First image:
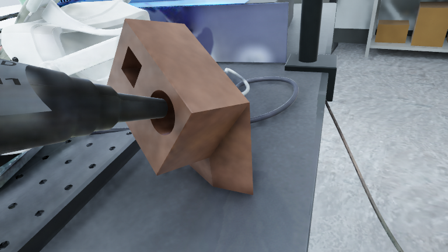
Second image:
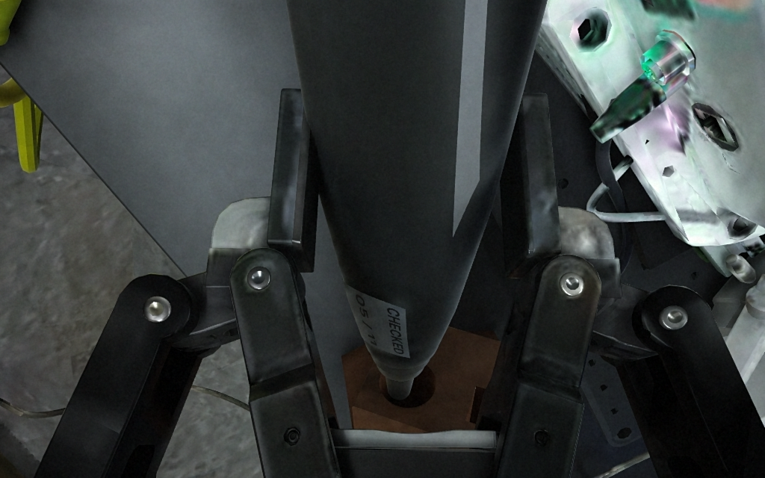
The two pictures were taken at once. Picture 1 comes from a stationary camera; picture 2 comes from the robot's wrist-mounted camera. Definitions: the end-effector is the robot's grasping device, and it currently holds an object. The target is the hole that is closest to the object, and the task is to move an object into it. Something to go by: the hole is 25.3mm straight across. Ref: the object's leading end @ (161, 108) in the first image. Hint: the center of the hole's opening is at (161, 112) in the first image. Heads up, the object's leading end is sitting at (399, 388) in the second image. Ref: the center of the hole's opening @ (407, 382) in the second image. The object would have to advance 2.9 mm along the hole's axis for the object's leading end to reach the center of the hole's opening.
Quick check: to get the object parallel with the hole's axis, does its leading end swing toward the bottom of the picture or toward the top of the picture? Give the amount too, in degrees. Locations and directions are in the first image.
8° up
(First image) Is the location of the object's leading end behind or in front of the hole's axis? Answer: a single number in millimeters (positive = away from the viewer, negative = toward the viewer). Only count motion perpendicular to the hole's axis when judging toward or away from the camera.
-6
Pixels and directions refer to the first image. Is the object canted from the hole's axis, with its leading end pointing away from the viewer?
Yes
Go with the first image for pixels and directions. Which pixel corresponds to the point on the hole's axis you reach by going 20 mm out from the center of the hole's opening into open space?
(127, 118)
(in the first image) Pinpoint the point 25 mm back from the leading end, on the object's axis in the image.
(117, 107)
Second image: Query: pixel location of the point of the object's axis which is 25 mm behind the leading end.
(399, 363)
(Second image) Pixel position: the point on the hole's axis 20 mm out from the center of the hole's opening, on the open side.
(408, 355)
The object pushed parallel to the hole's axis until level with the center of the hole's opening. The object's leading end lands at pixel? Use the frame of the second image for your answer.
(399, 392)
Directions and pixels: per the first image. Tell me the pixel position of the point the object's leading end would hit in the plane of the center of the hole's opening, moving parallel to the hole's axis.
(166, 107)
